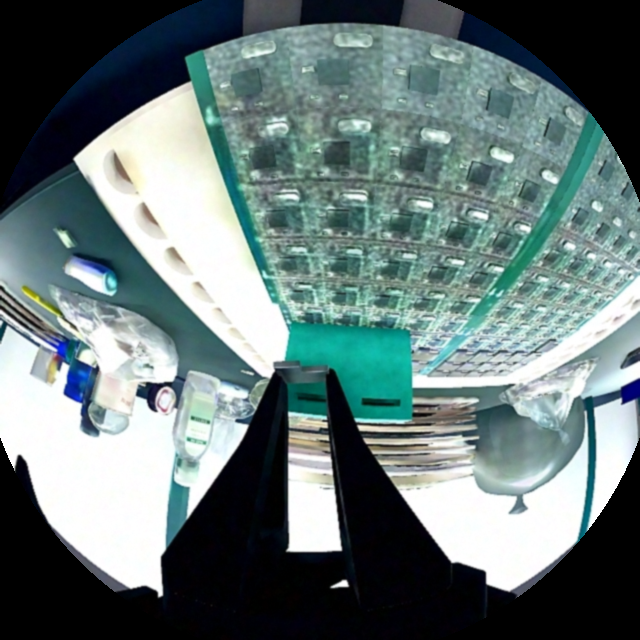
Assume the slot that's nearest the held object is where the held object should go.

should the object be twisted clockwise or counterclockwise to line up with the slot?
clockwise
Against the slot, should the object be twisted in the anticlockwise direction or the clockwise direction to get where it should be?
clockwise
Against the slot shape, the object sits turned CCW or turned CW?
CCW
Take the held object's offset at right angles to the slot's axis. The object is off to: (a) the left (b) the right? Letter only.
a
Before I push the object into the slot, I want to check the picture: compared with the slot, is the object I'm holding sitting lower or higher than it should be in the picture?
higher
